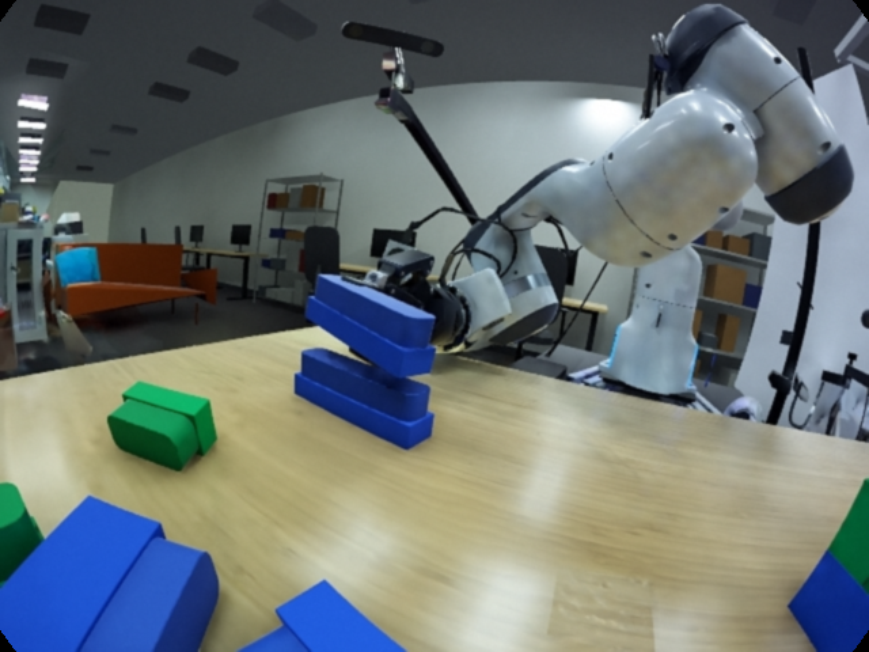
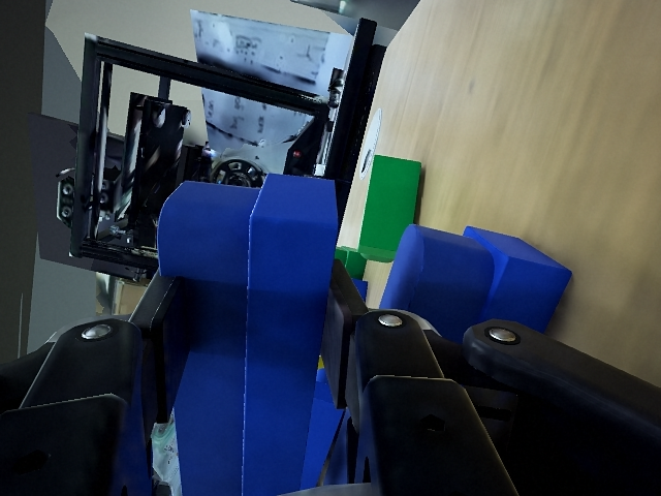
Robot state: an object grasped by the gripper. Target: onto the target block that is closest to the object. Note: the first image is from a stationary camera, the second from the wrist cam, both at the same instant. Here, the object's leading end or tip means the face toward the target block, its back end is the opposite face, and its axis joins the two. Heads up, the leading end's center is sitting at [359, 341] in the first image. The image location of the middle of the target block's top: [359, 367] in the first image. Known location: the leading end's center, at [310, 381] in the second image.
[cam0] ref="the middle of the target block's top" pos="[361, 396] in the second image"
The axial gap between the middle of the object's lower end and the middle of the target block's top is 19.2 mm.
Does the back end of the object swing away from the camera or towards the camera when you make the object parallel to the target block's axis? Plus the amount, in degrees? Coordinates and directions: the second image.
Towards, 4°
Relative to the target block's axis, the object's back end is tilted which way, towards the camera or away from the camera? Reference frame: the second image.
Away
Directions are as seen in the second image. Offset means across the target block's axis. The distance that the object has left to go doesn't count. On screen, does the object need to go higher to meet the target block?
No
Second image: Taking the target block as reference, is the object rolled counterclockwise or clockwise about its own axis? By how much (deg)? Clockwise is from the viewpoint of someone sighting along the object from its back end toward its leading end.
Clockwise, 9°
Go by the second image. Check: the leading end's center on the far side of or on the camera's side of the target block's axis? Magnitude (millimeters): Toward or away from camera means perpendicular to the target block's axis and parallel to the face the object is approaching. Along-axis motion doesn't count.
Camera's side, 6.4 mm
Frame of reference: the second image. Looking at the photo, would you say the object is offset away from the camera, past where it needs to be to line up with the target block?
No
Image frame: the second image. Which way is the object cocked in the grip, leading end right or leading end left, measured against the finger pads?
Right
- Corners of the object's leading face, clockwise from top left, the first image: [304, 316], [333, 316], [430, 373], [398, 378]
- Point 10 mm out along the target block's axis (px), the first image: [360, 355]
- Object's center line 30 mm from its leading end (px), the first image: [366, 304]
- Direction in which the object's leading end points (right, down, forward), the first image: [-0.24, 0.94, 0.23]
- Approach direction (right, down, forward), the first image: [-0.13, 0.98, 0.18]
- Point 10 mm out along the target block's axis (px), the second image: [333, 391]
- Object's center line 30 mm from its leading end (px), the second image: [217, 374]
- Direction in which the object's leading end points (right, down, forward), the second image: [0.99, 0.10, 0.08]
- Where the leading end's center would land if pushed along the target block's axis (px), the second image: [367, 391]
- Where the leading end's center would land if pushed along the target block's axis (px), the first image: [357, 365]
